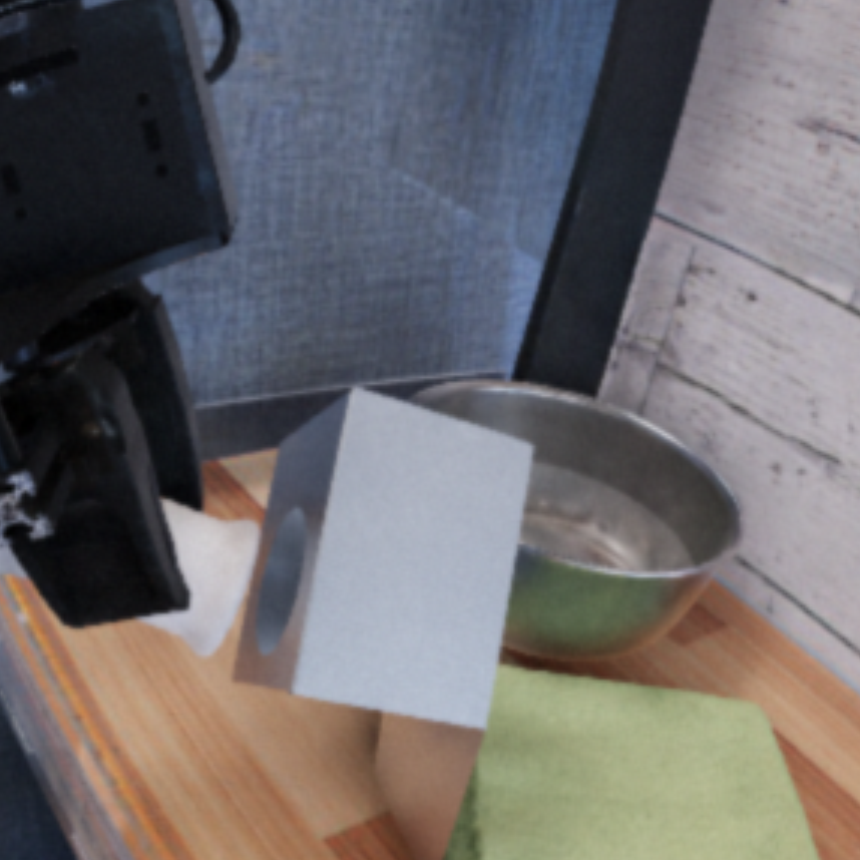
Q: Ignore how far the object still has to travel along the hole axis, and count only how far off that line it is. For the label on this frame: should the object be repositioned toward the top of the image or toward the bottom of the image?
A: Top

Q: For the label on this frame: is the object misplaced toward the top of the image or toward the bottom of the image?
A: Bottom

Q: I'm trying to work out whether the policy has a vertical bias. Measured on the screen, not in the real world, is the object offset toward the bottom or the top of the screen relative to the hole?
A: Bottom

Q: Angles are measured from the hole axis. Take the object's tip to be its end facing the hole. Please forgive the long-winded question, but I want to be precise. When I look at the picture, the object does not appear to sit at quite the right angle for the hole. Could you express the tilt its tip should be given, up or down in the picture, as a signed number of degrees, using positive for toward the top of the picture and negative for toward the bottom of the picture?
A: +8°

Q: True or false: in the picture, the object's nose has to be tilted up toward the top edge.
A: True
